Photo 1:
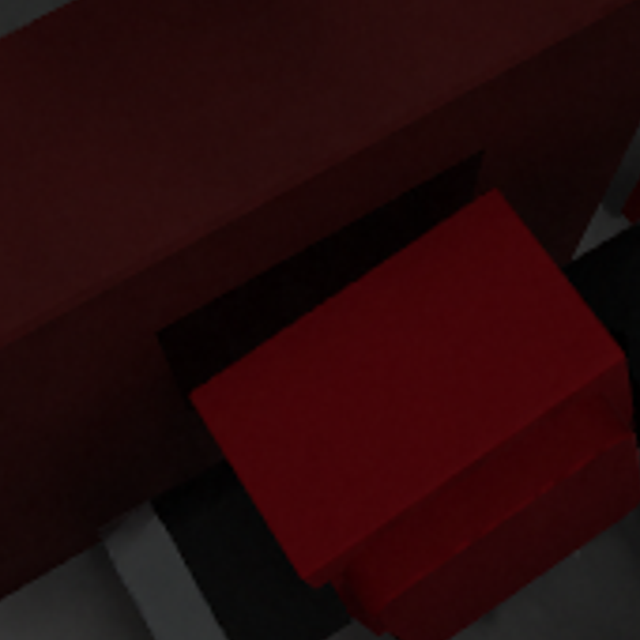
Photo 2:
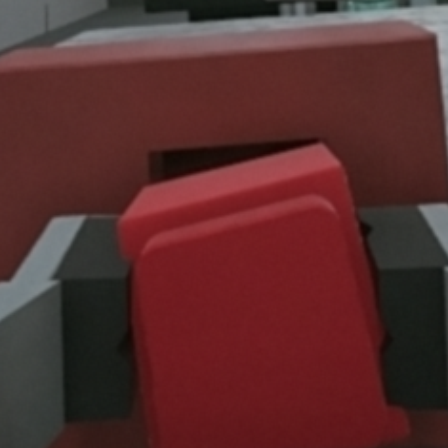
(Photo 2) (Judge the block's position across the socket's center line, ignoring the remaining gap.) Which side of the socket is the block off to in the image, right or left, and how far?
Right, 2 mm

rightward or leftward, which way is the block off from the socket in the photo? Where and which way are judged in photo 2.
rightward

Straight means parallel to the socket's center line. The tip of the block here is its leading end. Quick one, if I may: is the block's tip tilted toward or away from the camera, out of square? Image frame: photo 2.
Away

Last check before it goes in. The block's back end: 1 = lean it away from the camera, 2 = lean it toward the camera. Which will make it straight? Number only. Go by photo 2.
1

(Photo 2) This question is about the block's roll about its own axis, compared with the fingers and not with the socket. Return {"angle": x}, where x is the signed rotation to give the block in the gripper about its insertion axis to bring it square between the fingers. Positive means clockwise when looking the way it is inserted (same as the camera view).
{"angle": 11}

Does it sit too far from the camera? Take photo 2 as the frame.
Yes.

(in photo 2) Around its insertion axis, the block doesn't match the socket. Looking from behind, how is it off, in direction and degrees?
Counter-clockwise by 8°

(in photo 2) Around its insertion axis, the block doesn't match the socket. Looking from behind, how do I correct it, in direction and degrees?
Clockwise by 8°

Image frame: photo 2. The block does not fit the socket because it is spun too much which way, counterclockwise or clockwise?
counterclockwise
